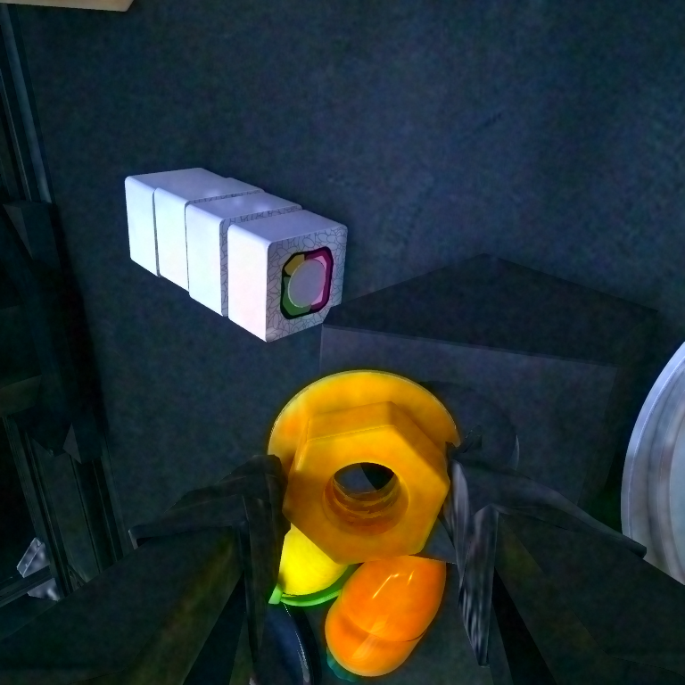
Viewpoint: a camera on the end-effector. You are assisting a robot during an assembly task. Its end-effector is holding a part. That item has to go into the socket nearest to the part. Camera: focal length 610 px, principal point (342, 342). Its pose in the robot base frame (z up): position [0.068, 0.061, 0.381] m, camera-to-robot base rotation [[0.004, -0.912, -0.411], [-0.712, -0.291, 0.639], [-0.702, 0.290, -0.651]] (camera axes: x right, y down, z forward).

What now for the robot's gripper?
Tilt the part's rear end 8° left and 5° away from the camera, pivoting on its leading end. Move the part 14 mm right and 15 mm away from the camera. Then push it straight in.
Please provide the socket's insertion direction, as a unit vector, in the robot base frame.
[0.00, 0.57, -0.82]
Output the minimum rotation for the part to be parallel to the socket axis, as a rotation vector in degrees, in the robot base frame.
[-9, -4, -3]
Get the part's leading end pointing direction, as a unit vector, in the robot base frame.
[-0.08, 0.69, -0.72]
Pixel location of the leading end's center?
(364, 459)
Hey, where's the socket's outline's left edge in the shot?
(357, 440)
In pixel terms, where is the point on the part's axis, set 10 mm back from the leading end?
(365, 491)
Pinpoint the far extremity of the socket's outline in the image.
(426, 515)
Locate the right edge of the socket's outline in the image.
(517, 464)
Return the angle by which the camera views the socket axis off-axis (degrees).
34°
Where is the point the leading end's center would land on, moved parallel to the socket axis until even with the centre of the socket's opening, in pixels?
(381, 384)
